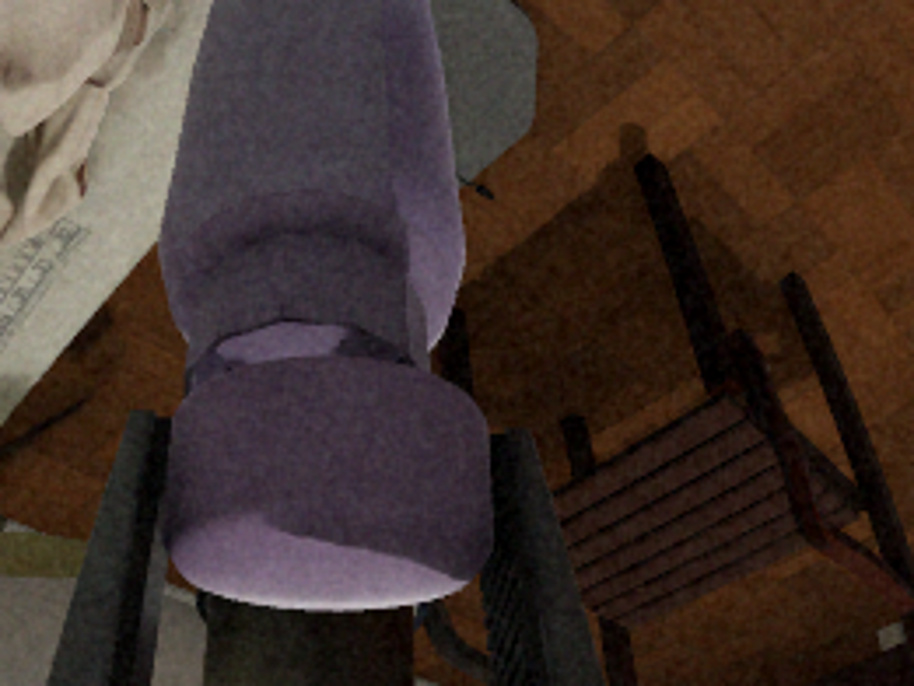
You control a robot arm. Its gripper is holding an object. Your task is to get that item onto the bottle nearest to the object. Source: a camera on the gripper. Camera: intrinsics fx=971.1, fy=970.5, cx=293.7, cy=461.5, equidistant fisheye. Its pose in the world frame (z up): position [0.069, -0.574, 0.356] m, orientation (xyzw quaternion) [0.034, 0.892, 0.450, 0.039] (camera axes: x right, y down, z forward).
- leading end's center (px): (329, 428)
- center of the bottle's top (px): (305, 405)
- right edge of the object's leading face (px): (484, 432)
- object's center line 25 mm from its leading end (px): (327, 564)
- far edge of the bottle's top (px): (304, 477)
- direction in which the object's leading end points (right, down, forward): [0.03, -0.92, 0.38]
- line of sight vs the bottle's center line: 50°
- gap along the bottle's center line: 16.0 mm
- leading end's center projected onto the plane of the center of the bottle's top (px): (330, 362)
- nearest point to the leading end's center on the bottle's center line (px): (303, 470)
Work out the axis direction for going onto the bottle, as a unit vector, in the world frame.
[0.00, 0.00, -1.00]
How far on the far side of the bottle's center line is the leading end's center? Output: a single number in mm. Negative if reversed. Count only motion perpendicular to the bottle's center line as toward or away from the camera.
-12.9
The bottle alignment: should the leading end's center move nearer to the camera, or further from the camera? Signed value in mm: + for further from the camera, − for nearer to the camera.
12.9
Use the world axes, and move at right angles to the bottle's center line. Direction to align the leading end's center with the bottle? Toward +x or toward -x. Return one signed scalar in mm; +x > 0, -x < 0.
5.8
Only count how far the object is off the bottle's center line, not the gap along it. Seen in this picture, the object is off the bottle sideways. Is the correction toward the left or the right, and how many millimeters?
Toward the left, 4.6 mm
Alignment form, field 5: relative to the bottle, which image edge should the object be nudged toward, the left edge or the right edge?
Left edge
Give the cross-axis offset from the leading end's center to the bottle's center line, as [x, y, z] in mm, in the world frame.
[5.8, 12.4, 0.0]
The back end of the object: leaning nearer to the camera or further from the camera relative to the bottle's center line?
further
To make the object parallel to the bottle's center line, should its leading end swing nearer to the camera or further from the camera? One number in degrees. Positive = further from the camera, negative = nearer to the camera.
14
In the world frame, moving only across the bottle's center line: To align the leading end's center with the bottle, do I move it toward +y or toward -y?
+y
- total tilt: 14°
